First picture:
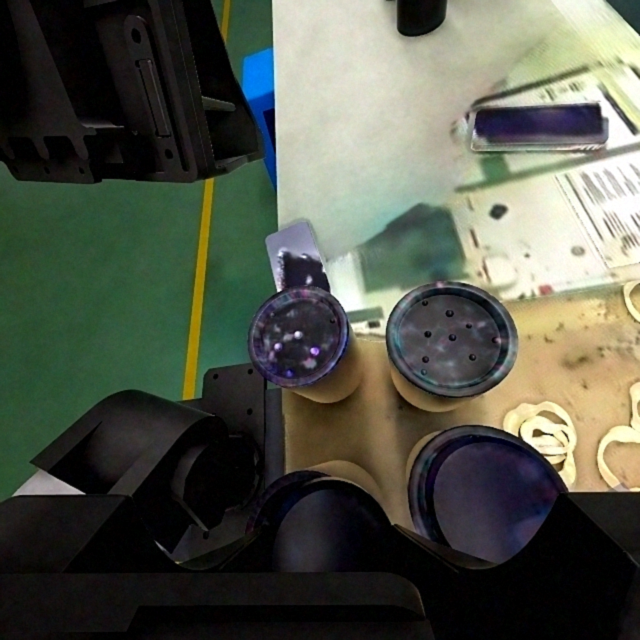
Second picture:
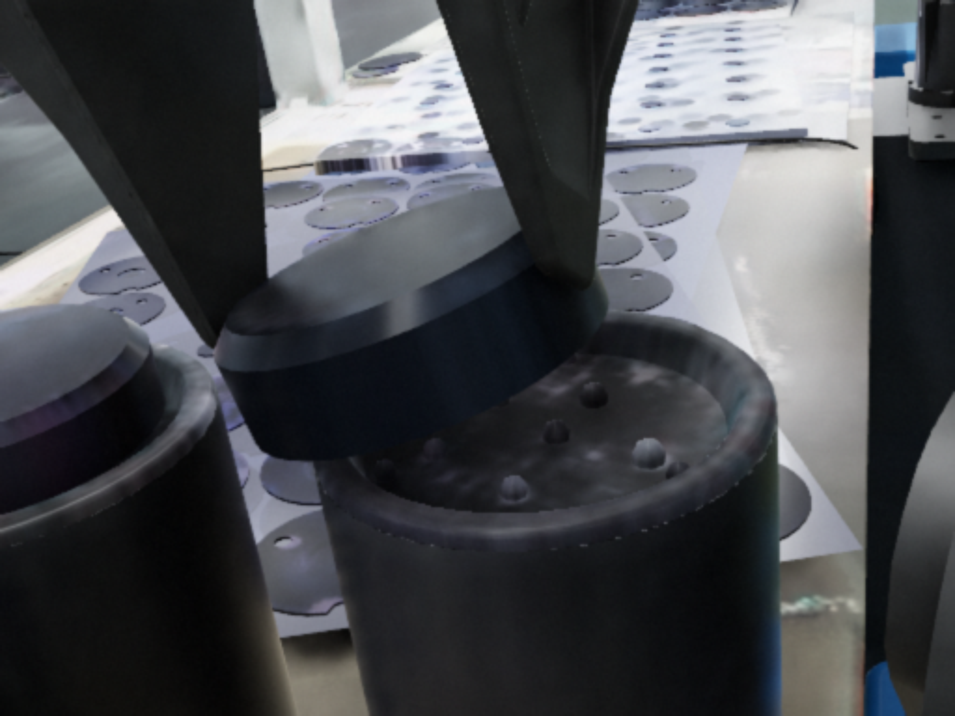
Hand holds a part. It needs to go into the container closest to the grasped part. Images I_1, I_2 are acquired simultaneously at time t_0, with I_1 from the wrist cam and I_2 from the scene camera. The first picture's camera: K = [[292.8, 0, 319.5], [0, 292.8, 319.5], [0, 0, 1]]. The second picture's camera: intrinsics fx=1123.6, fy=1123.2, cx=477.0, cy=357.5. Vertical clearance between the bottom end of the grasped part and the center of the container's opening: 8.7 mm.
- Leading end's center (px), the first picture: (331, 545)
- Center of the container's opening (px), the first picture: (305, 549)
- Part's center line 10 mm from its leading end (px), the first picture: (331, 552)
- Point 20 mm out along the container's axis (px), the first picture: (292, 564)
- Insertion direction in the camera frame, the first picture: [0.25, 0.37, 0.90]
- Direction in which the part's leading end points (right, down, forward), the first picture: [0.00, 0.40, 0.92]
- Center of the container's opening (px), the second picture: (538, 399)
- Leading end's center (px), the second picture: (428, 359)
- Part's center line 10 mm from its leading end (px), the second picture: (404, 301)
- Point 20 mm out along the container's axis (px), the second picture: (524, 281)
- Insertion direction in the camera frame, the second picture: [0.13, 0.90, 0.42]
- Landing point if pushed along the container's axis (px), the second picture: (436, 408)
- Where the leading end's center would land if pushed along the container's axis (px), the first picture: (334, 539)

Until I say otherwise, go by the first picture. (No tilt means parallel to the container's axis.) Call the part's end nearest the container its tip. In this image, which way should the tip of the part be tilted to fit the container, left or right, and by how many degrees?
Right, 14.2 degrees

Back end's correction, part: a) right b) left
b

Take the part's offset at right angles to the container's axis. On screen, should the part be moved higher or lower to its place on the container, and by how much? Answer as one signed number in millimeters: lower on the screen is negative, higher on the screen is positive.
-5.1 mm

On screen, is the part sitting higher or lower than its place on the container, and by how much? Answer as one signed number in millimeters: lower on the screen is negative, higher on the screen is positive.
+5.1 mm

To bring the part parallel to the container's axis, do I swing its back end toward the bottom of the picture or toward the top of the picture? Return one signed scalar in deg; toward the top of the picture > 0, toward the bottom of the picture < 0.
-1.1

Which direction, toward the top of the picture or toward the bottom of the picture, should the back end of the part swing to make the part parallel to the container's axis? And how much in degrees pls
1.1 degrees down

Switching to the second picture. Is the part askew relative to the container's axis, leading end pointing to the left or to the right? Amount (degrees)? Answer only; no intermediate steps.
13.2 degrees right

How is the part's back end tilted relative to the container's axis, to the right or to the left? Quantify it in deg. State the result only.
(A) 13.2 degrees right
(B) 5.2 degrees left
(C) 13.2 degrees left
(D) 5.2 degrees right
C
